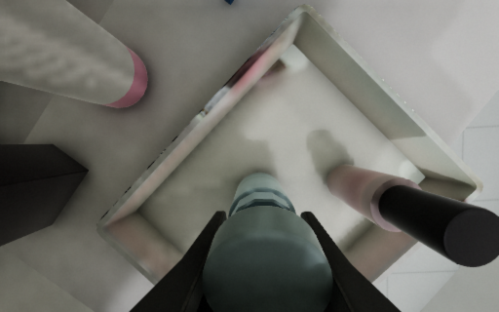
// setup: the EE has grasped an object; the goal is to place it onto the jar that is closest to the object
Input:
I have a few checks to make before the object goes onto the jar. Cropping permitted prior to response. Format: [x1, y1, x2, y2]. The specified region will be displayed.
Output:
[170, 132, 350, 312]
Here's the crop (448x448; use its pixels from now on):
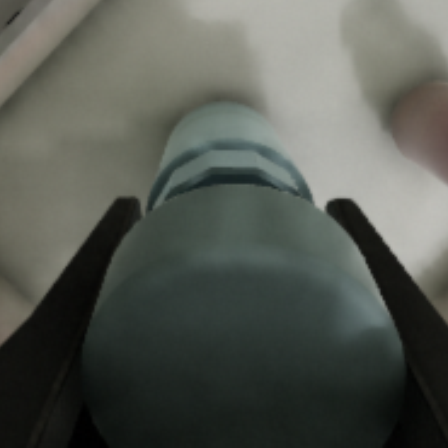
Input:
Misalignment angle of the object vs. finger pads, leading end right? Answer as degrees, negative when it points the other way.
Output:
-1
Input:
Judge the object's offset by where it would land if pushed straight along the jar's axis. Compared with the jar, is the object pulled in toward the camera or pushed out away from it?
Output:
Pulled in
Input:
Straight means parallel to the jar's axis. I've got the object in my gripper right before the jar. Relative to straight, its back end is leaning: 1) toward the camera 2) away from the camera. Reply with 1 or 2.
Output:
2
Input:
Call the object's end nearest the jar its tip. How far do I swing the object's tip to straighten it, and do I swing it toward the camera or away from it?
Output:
10°, away from the camera
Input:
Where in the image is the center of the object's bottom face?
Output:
(236, 298)
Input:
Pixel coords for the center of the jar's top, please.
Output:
(233, 252)
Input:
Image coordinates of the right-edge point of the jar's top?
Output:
(322, 244)
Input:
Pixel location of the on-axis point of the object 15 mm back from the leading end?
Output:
(241, 384)
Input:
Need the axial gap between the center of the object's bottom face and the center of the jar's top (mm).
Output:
19.2 mm
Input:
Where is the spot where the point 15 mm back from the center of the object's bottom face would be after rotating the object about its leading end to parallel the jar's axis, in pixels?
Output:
(243, 367)
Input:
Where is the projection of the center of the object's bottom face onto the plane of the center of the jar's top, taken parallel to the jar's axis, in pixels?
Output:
(231, 242)
